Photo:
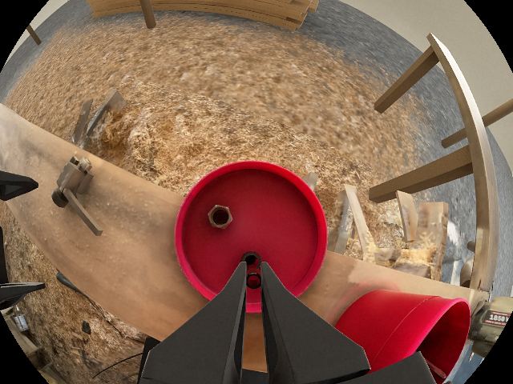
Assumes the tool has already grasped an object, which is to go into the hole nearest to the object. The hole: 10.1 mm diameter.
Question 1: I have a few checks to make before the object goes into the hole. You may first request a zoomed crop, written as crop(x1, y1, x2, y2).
crop(200, 210, 300, 310)
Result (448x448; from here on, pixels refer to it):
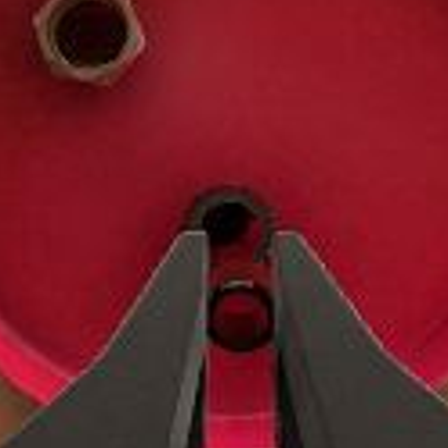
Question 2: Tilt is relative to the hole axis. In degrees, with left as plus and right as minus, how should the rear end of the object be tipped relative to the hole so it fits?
-6°
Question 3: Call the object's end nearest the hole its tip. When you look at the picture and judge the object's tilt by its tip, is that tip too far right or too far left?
The tip is too far right.
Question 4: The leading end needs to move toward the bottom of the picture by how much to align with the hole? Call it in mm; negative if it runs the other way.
-6
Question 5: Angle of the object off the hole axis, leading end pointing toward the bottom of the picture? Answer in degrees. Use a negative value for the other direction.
-1
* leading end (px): [239, 291]
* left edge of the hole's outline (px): [198, 233]
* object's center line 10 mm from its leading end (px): [240, 308]
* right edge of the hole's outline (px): [262, 232]
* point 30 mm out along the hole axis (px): [253, 264]
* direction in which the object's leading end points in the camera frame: [-0.02, 0.20, 0.98]
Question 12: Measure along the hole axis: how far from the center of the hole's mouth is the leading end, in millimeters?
Hard to tell when looking along the axis: probably 9 to 25 mm. A side view would settle it.
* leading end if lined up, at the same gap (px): [242, 250]
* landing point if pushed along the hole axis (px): [228, 269]
